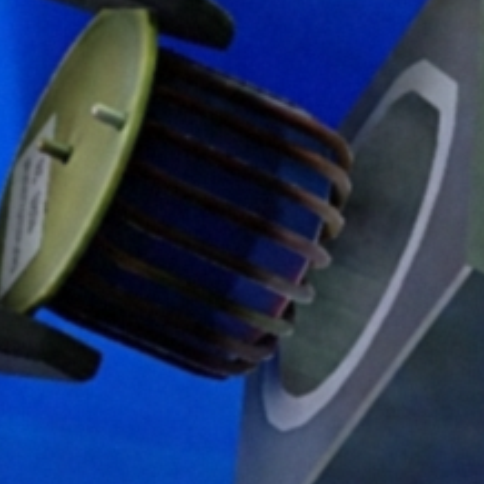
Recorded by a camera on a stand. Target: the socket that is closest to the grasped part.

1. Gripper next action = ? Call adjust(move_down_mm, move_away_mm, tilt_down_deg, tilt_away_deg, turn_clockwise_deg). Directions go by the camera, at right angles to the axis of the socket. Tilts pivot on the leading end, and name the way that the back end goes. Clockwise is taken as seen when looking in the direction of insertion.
adjust(-4.1, -12.8, 0, 3, 0)
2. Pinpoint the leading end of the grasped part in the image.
(292, 253)
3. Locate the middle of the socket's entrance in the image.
(357, 238)
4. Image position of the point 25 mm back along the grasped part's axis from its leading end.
(78, 162)
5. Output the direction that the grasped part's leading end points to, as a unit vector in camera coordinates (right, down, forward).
[0.89, 0.38, 0.25]
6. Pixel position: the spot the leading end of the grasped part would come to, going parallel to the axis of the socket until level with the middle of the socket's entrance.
(311, 261)
